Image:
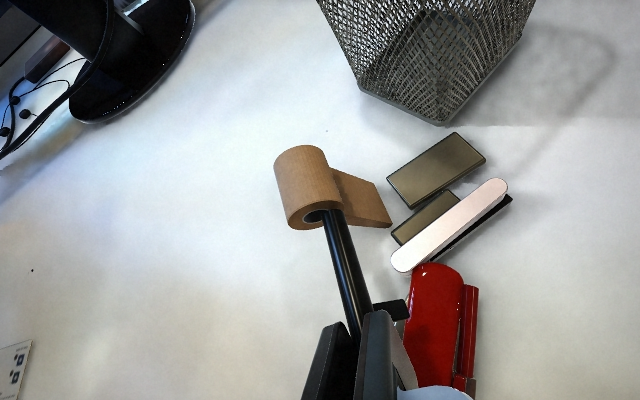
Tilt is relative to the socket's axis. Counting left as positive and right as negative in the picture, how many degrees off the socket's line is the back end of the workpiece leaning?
4°
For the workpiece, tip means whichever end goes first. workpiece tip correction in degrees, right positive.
-4
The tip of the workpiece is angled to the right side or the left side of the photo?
It is angled to the right side.
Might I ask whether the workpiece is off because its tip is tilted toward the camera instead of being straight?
No
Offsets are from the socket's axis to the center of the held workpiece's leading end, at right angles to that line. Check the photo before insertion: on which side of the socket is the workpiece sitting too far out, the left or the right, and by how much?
The right, 6 mm
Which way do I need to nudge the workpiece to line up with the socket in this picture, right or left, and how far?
Left, 6 mm
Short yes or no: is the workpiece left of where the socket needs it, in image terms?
No
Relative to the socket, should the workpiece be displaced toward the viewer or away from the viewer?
Away from the viewer
